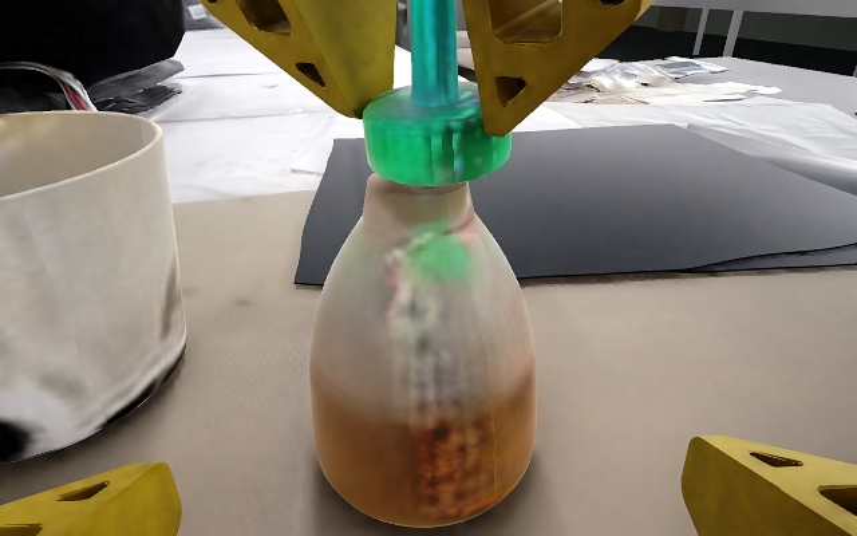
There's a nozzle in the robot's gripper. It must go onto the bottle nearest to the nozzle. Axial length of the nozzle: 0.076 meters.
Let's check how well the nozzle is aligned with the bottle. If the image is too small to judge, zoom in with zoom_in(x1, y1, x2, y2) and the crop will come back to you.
zoom_in(270, 0, 610, 340)
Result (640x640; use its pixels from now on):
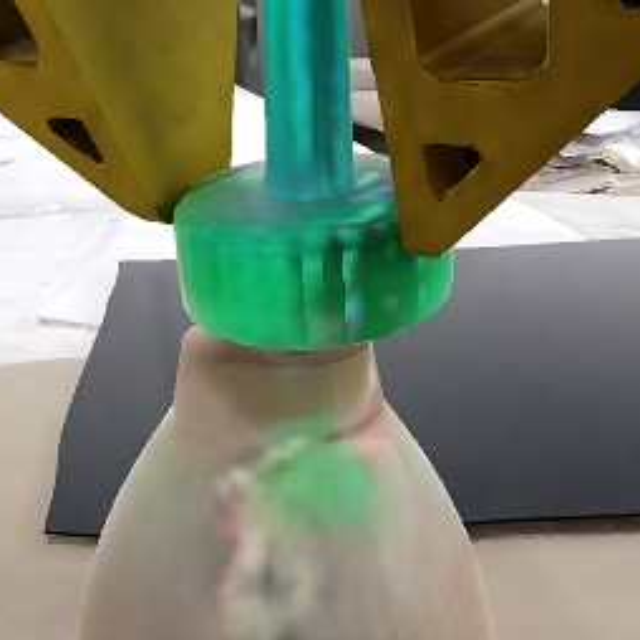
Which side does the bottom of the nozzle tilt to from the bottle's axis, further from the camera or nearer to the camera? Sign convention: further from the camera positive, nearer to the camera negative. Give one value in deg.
6
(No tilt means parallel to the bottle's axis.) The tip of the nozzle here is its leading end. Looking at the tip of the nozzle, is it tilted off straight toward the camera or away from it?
Away
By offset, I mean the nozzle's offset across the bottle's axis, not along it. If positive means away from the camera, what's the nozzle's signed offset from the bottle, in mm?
-4.6 mm
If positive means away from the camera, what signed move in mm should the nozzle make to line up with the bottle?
+4.6 mm
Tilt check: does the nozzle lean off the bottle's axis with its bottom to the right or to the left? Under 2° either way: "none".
Right
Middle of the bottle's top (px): (276, 336)
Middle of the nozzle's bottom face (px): (317, 293)
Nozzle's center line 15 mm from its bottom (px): (308, 165)
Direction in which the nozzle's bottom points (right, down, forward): [0.08, 0.81, 0.58]
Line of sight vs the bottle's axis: 70°
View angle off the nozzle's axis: 67°
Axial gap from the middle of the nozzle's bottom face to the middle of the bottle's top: 6.9 mm
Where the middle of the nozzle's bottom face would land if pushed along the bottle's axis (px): (317, 348)
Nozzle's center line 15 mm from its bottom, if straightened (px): (317, 162)
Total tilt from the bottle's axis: 7°
